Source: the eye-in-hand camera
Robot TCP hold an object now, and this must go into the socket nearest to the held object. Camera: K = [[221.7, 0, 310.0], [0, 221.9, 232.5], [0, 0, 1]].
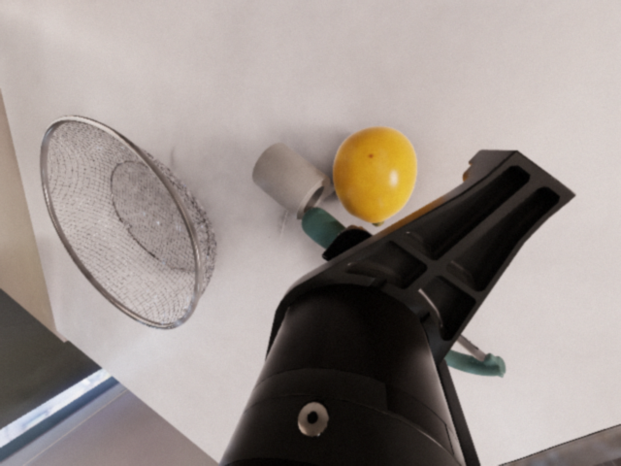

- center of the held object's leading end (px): (305, 213)
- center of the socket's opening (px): (313, 199)
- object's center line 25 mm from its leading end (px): (329, 233)
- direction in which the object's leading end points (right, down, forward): [-0.74, -0.63, 0.23]
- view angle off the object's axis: 73°
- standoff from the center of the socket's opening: 1.4 mm
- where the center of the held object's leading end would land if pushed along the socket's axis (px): (304, 212)
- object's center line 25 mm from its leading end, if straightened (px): (329, 233)

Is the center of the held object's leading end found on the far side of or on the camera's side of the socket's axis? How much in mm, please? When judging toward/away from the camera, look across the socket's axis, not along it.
Unclear from this view: probably between 0.0 mm and 12.0 mm to the far side. I'd look again from closer, or from another side.

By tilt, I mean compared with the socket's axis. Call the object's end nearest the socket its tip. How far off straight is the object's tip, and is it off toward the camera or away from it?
2°, away from the camera

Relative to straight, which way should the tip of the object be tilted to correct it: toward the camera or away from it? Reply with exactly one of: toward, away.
toward
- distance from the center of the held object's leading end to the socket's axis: 13.1 mm
